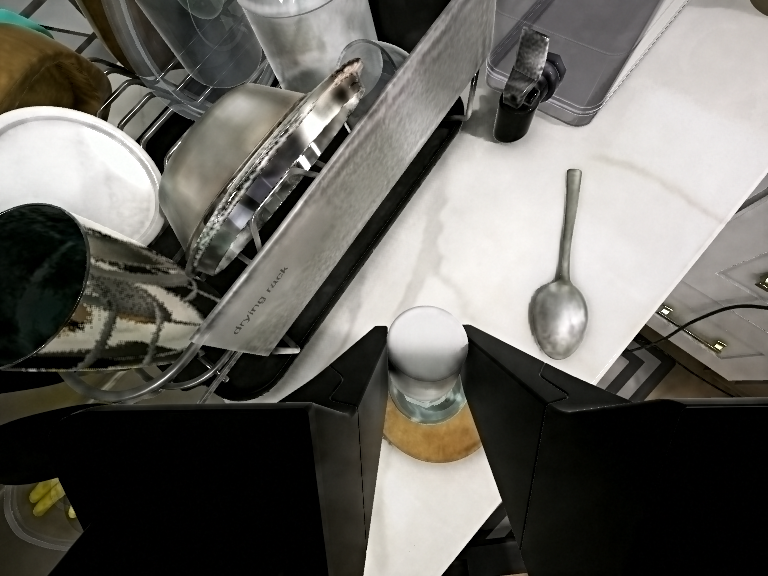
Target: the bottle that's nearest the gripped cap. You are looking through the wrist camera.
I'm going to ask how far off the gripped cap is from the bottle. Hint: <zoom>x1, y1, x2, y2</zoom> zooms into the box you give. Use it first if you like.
<zoom>340, 290, 490, 440</zoom>
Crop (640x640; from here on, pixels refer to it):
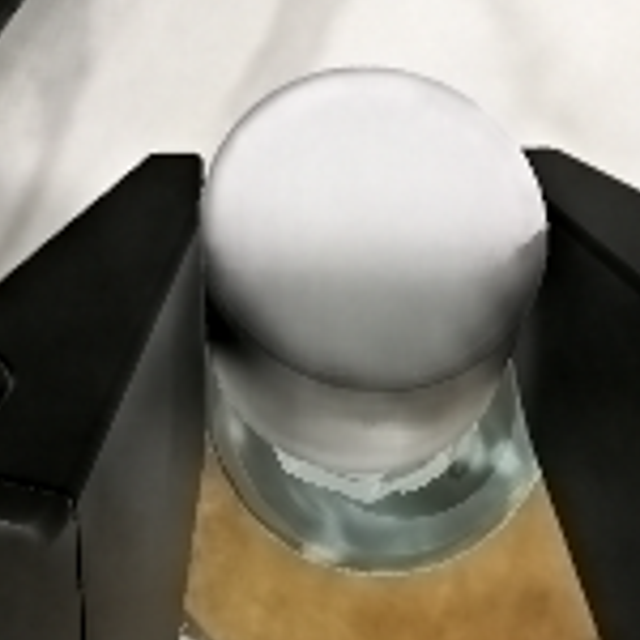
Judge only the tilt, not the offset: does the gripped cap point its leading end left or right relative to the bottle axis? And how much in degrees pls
left, 7°
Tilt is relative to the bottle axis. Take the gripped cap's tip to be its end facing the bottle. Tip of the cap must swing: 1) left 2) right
2
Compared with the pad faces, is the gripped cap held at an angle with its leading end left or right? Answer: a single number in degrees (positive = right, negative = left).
1
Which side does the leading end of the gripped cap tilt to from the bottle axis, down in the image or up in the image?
down
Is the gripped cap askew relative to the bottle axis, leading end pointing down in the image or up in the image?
down
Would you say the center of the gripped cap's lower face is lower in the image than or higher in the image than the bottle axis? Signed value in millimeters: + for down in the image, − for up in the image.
-5
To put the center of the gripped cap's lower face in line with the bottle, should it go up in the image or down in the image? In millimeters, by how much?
down, 5 mm
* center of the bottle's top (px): [358, 385]
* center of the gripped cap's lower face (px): [354, 321]
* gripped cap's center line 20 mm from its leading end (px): [371, 219]
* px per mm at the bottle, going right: 12.3
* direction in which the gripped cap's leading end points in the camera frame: [0.05, 0.53, 0.85]
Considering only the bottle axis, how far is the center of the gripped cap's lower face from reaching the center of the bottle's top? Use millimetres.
Can't tell exactly from nearly end-on: probably 0 to 11 mm. A side view would help.
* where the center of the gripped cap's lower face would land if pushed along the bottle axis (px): [360, 327]
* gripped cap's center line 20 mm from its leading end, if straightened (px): [336, 305]
